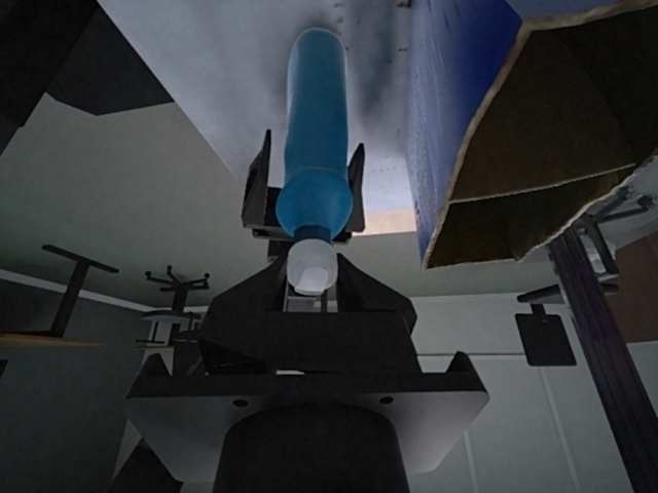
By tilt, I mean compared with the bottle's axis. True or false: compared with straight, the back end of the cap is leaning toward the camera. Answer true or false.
true
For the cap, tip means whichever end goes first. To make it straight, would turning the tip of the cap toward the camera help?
Yes
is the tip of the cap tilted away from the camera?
yes
